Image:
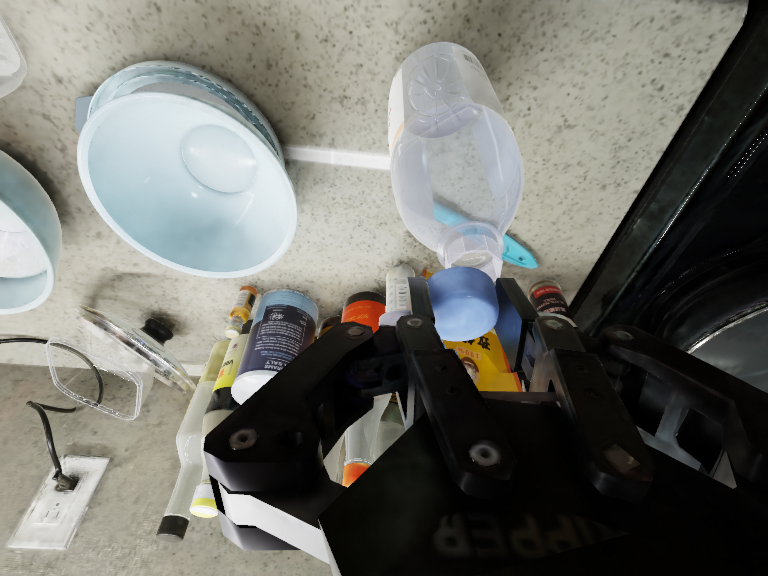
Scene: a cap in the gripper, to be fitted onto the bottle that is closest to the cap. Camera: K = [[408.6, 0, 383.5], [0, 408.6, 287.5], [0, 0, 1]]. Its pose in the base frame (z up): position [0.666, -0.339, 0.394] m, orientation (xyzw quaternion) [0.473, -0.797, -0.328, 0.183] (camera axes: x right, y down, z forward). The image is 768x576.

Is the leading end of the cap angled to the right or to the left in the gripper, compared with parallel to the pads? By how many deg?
0°
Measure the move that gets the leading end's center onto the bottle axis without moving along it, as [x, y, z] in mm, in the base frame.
[-7.7, -7.7, 0.0]
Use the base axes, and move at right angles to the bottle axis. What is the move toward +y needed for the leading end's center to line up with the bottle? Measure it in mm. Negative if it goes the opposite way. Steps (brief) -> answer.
Move to the right ≈ 9.3 mm, along [-0.24, -0.97, 0.00]
Move away from the viewer ≈ 5.7 mm, along [-0.97, 0.24, 0.00]
y: 9.3 × -0.97 + 5.7 × 0.24 = -7.7 mm
Answer: -7.7
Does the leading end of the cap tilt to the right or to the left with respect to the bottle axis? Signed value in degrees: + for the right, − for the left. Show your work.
Leading end at (456, 293)
10 mm back along its center line: (459, 310)
If it were straight, that would be at (459, 310)
The difference has a component of 0.1 px to the right
At about 2.45 px/mm, that's 0.1 / 2.45 = 0.0 mm
Its rear end leans asin(0.0 / 10) = 0° that way
Answer: 0
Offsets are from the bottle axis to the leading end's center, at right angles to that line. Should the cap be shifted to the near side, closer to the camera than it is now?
No
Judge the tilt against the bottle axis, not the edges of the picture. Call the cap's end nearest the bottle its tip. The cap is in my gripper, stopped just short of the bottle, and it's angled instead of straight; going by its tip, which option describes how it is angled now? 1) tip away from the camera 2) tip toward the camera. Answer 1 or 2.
2
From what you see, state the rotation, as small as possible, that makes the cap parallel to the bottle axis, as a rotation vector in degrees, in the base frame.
[0, 2, 0]
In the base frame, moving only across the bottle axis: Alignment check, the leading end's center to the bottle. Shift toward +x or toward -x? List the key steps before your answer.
Move to the right ≈ 9.3 mm, along [-0.24, -0.97, 0.00]
Move away from the viewer ≈ 5.7 mm, along [-0.97, 0.24, 0.00]
x: 9.3 × -0.24 + 5.7 × -0.97 = -7.8 mm
Answer: -x
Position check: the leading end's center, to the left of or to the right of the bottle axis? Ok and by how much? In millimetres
9.3 mm left
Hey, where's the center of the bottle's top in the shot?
(474, 270)
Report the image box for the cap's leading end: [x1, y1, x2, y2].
[419, 265, 494, 317]
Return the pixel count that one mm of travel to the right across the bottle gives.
2.2
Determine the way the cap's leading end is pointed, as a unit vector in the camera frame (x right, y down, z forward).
[0.01, -0.72, 0.70]
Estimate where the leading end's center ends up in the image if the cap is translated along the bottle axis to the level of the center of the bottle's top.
(452, 265)
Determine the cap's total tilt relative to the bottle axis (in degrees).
2
